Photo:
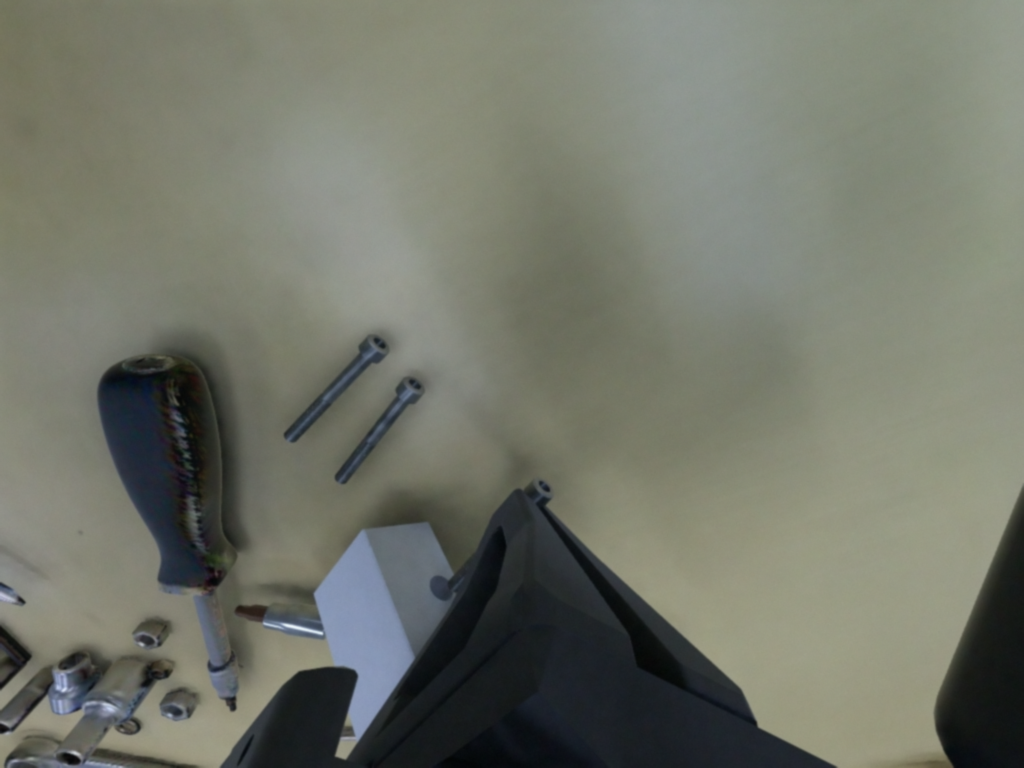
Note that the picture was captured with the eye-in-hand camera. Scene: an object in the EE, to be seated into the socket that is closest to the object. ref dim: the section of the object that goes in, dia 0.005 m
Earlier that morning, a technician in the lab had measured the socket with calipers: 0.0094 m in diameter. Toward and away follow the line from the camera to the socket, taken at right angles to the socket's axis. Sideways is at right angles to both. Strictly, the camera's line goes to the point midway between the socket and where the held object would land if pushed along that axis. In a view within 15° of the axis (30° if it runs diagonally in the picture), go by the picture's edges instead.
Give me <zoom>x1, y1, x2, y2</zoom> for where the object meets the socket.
<zoom>390, 540, 490, 640</zoom>
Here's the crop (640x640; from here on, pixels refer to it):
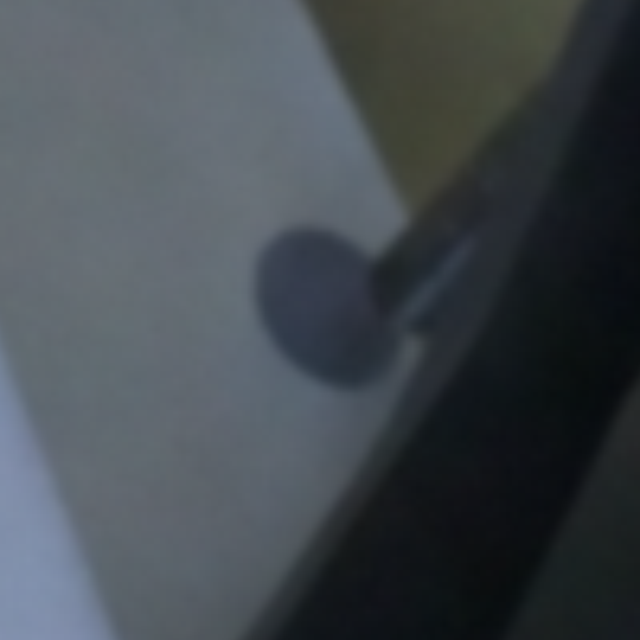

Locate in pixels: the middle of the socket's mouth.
(329,306)

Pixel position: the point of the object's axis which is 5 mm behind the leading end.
(453,243)

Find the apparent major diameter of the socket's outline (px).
178

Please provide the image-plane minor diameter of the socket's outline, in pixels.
129

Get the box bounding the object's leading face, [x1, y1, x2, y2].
[363, 257, 441, 341]

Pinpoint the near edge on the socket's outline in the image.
(282,355)

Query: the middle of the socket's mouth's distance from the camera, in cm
17.1 cm

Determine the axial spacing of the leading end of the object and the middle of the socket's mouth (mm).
2.2

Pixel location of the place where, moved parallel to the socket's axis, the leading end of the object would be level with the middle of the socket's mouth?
(380,322)

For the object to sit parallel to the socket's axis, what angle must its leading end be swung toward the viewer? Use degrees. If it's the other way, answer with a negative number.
-1

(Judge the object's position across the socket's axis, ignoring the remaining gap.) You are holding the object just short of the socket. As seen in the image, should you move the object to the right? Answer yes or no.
No

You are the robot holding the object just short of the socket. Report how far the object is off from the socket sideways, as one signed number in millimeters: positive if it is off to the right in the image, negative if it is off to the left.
+2.6 mm

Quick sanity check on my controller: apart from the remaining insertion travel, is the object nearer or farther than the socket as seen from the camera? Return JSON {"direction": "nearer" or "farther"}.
{"direction": "farther"}

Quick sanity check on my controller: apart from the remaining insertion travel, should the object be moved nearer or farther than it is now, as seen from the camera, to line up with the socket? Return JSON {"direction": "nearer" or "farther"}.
{"direction": "nearer"}
